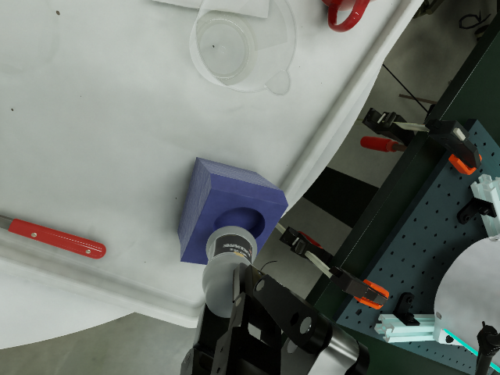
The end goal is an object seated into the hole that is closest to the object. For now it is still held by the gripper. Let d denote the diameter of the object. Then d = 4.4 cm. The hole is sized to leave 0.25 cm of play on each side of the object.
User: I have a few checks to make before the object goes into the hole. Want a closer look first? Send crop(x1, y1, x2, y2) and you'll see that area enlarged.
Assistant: crop(140, 170, 340, 370)
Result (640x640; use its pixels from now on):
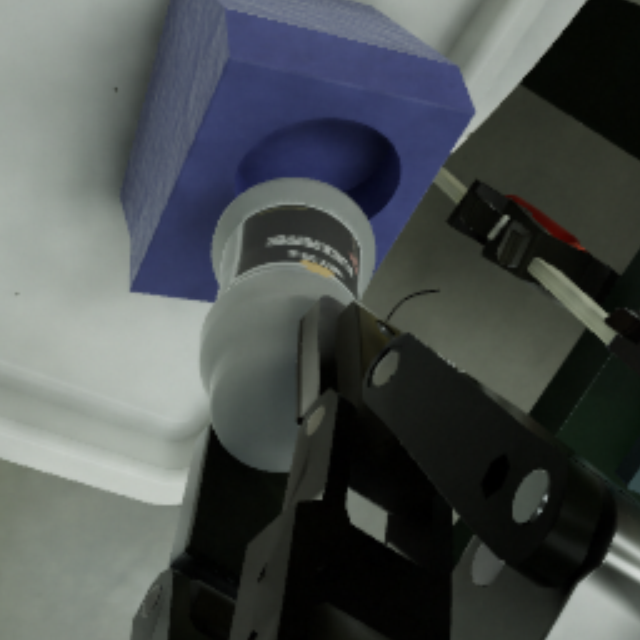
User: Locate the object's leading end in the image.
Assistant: [294, 250]
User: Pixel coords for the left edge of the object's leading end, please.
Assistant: [213, 260]
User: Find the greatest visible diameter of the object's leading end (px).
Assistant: 163 px
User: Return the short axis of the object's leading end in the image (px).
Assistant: 145 px
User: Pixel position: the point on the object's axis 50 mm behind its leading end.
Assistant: [284, 360]
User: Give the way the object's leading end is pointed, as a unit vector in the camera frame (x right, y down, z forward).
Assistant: [-0.02, -0.29, 0.96]
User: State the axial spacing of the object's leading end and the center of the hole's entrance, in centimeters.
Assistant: 2.43 cm
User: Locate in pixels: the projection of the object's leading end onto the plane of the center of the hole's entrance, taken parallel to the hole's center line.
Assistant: [285, 185]
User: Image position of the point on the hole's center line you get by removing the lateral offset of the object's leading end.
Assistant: [329, 245]
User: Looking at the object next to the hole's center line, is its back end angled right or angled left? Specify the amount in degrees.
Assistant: Left, 6 degrees
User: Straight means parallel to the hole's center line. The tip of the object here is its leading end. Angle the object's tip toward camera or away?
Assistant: toward
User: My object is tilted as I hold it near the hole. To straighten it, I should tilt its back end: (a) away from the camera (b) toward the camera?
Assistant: a
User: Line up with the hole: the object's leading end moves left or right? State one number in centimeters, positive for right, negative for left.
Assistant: 0.98
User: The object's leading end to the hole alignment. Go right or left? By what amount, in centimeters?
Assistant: Right, 0.98 cm
